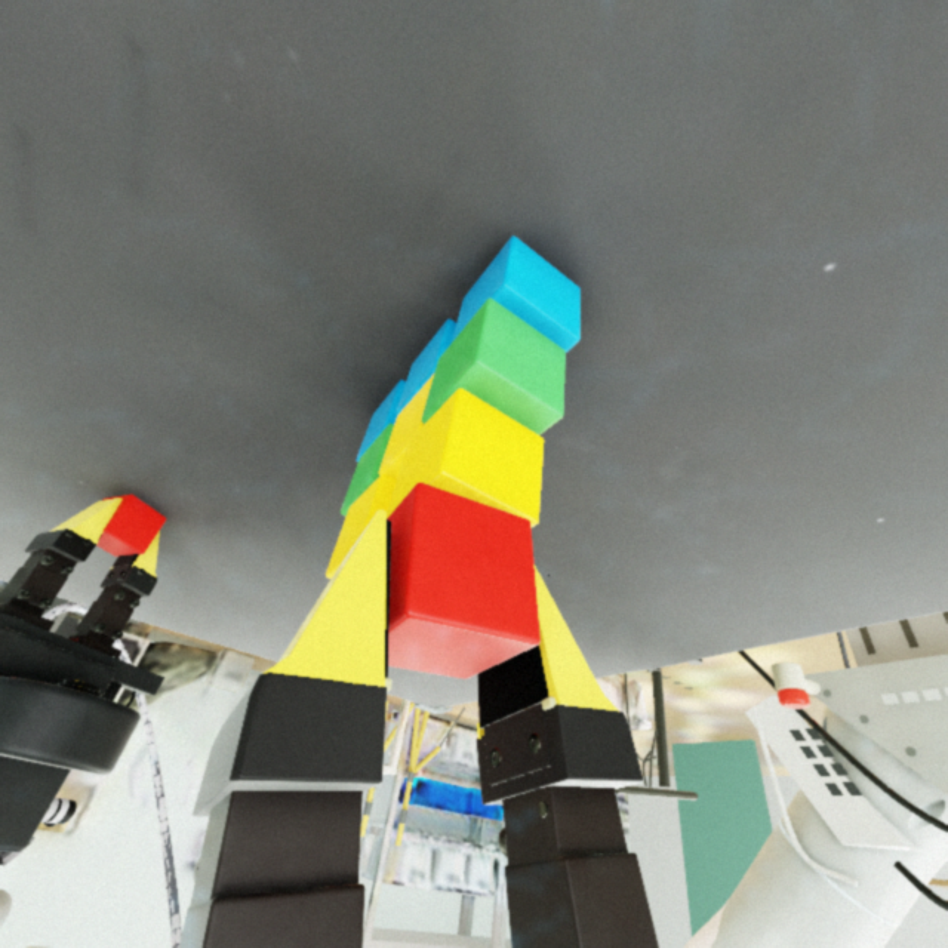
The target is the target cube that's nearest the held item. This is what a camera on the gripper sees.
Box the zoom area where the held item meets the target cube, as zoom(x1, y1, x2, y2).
zoom(290, 400, 630, 740)
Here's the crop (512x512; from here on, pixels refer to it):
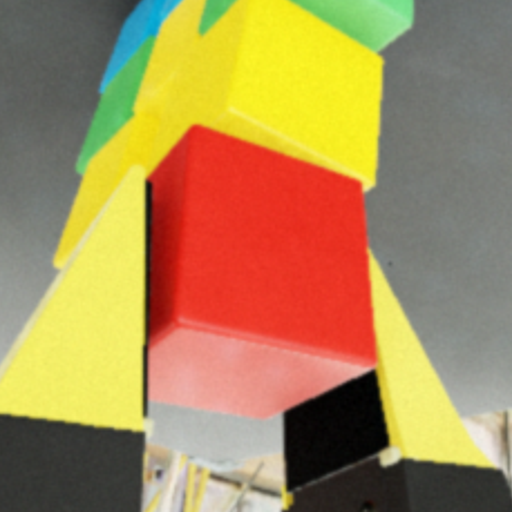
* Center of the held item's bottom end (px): (235, 195)
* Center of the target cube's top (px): (254, 185)
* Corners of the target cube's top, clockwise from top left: (139, 183), (225, 108), (378, 187), (276, 244)
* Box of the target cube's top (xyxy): [139, 108, 378, 244]
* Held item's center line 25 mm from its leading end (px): (229, 346)
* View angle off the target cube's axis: 59°
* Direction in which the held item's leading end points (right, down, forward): [0.00, -0.79, 0.62]
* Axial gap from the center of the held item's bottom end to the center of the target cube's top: 5.5 mm
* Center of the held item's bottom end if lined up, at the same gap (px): (249, 212)
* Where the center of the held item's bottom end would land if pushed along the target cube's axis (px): (241, 167)
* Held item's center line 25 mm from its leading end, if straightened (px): (205, 344)
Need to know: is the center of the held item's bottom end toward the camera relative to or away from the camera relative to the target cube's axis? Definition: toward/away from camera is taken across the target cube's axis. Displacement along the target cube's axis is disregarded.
Toward
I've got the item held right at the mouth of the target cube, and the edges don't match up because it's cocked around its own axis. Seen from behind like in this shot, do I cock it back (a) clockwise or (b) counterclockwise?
a
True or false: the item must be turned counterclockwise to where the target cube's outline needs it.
False
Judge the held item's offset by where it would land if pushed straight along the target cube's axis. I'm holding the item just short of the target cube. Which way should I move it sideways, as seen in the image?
Right.
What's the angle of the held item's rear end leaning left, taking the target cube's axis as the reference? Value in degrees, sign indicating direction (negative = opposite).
-8
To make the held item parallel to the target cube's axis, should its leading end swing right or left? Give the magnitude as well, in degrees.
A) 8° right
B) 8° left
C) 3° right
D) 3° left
A
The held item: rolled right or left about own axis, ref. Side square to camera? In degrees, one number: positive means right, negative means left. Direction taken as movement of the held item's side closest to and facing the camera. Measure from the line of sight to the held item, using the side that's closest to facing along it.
27
